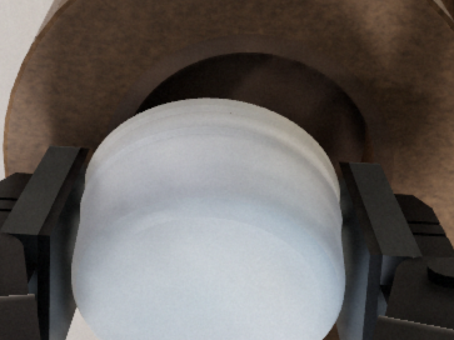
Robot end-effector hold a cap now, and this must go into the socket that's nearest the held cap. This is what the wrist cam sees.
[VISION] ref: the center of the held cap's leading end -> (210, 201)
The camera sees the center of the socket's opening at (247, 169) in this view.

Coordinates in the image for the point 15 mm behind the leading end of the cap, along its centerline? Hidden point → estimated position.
(207, 269)

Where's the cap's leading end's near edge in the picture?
(207, 96)

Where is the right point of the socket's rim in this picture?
(374, 168)

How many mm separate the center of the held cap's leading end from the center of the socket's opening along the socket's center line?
12 mm

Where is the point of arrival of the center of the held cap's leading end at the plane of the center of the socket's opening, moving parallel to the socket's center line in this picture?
(211, 165)

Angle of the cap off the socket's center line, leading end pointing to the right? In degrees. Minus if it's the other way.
1

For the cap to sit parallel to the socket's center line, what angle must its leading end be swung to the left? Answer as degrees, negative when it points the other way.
1

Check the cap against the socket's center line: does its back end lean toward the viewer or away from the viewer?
away

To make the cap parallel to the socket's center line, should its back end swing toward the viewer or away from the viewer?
toward

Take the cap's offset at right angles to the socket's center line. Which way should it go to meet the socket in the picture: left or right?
Right

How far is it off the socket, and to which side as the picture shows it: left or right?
6 mm to the left

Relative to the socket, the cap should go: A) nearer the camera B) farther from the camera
B

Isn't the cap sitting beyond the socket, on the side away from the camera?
No
